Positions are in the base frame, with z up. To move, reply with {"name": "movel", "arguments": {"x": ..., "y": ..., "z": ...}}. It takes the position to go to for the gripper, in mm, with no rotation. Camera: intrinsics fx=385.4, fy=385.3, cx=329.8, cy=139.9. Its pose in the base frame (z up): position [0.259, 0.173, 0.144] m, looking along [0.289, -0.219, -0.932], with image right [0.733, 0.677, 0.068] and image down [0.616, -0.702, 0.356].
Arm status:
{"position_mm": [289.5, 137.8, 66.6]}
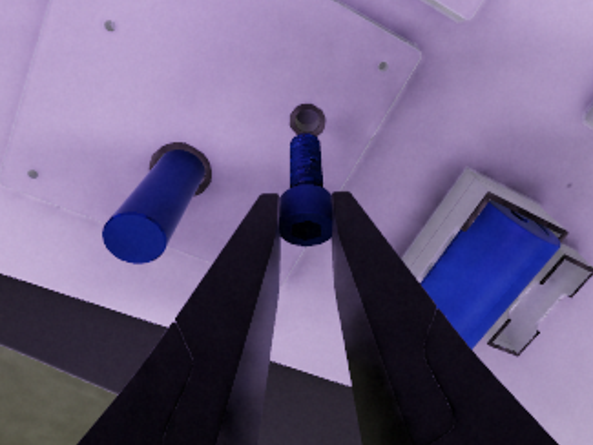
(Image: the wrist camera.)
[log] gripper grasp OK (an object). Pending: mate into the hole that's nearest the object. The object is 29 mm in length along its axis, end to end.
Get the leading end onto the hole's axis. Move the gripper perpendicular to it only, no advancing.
{"name": "movel", "arguments": {"x": 292.7, "y": 135.8, "z": 66.6}}
